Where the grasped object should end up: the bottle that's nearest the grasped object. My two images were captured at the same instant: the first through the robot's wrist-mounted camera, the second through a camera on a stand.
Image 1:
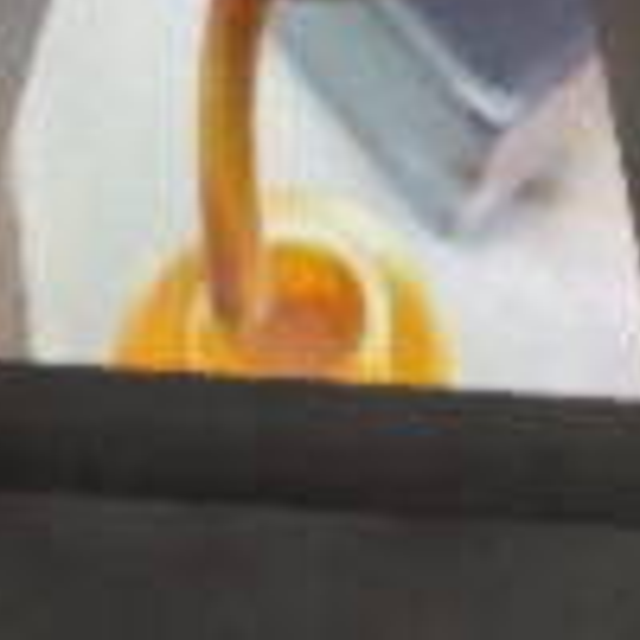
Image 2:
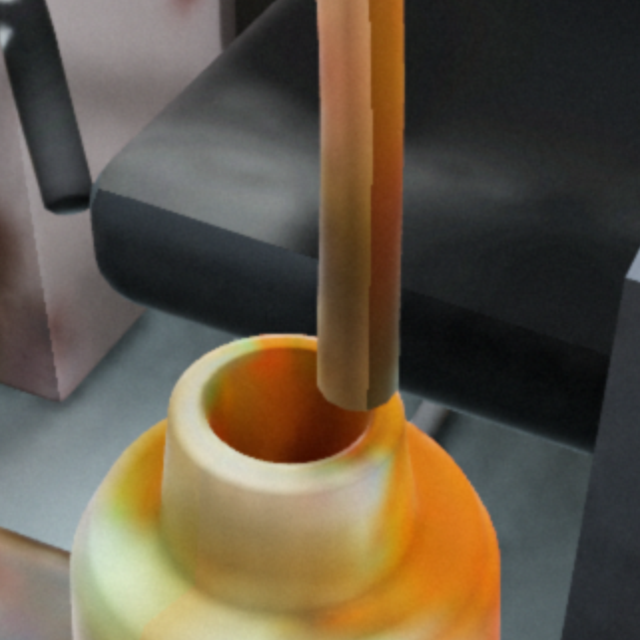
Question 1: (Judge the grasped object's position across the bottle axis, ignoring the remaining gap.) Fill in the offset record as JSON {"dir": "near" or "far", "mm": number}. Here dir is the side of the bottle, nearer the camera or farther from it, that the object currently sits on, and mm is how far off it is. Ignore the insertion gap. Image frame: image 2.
{"dir": "near", "mm": 3}
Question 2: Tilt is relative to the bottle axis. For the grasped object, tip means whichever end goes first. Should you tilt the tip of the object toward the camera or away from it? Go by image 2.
toward
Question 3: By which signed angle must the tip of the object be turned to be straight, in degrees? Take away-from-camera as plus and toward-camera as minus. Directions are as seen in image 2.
-6°
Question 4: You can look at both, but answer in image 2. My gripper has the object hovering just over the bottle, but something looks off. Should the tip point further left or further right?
Further left.
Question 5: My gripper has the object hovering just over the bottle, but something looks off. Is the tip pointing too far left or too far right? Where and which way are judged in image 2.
Too far right.
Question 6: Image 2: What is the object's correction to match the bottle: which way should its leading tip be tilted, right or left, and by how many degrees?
Left, 4 degrees
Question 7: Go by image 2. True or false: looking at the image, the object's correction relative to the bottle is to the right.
False
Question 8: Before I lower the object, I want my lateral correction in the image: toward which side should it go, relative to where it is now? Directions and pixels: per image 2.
The left.
